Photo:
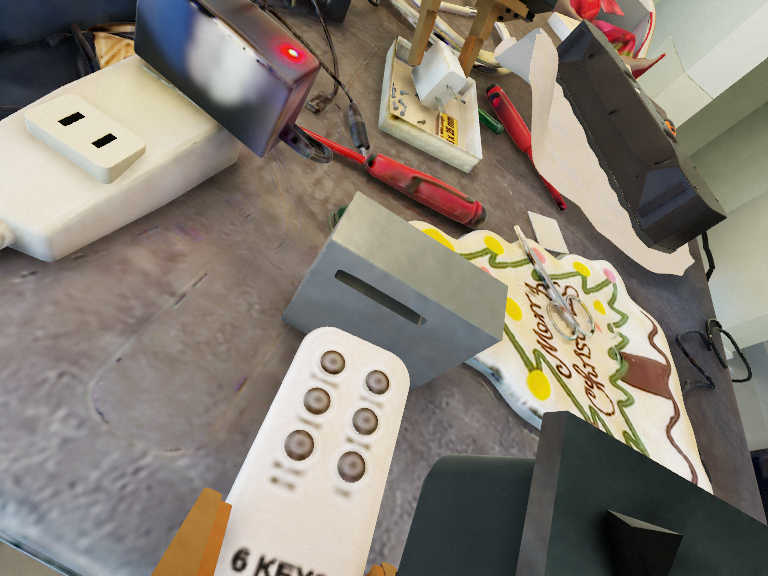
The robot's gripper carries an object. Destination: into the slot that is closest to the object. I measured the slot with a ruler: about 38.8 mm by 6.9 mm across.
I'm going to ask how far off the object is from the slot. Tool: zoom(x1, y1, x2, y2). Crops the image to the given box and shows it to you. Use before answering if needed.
zoom(110, 126, 560, 576)
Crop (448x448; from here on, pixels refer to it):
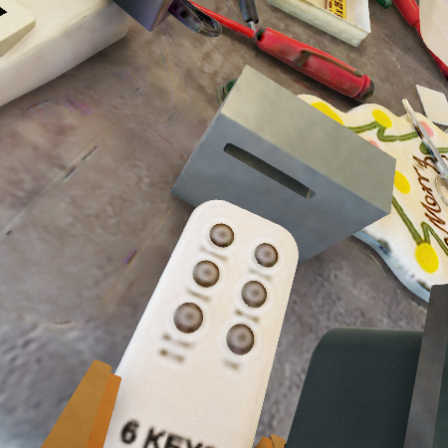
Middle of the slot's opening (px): (270, 171)
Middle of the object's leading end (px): (252, 215)
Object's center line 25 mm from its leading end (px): (228, 284)
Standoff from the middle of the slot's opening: 20.5 mm
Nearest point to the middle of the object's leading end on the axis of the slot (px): (254, 216)
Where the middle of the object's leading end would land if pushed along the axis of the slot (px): (269, 170)
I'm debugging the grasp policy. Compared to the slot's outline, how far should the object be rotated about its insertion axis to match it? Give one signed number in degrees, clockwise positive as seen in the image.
7°
